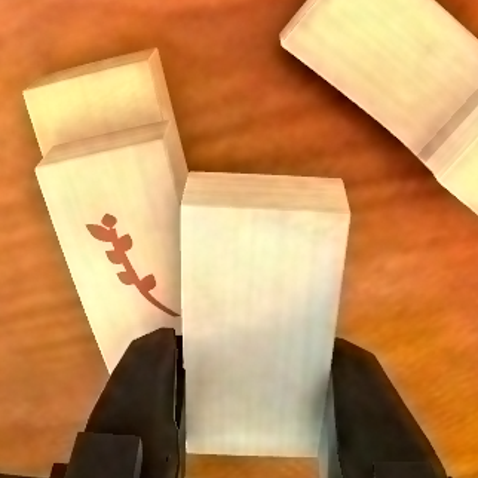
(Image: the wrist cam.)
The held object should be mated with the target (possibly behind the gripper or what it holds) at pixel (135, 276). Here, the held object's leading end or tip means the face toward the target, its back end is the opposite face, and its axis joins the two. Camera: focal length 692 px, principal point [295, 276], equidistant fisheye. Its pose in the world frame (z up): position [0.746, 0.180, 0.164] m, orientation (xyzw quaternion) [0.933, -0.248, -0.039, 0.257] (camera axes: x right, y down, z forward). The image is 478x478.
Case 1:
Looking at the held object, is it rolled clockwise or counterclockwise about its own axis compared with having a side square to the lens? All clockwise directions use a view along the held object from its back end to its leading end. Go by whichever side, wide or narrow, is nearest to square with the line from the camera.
Clockwise
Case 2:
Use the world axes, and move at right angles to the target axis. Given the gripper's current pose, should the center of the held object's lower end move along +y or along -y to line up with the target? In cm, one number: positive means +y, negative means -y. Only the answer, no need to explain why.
1.46
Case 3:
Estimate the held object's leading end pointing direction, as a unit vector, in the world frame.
[0.03, 0.03, -1.00]
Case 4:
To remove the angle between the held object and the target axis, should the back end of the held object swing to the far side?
No
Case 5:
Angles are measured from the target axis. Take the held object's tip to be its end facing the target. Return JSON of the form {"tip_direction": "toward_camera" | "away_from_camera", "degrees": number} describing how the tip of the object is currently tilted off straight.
{"tip_direction": "toward_camera", "degrees": 2}
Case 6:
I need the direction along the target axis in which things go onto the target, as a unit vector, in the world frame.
[0.00, 0.00, -1.00]
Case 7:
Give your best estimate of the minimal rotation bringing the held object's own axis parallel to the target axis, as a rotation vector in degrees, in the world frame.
[-1, 2, 0]
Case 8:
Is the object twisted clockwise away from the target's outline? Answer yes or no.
Yes
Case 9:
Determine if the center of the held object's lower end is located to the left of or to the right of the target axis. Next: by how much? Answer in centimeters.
2.75 cm right
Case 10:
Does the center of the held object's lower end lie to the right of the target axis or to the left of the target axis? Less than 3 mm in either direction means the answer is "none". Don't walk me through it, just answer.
Right
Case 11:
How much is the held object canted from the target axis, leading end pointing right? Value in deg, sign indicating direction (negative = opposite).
0
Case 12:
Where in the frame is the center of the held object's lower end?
[258, 306]
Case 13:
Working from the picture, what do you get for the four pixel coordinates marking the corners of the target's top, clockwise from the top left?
[31, 167], [165, 137], [229, 371], [114, 389]
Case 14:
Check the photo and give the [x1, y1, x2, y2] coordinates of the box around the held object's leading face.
[188, 170, 342, 413]
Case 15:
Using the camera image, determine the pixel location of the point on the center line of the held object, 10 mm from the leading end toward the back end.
[258, 335]
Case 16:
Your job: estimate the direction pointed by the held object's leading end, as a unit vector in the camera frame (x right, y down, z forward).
[-0.04, -0.53, 0.85]
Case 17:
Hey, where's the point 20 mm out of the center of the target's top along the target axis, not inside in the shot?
[121, 326]
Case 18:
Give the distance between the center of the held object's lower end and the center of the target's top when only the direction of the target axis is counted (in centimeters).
1.17
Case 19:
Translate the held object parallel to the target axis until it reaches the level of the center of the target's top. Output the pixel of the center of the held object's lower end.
[257, 278]
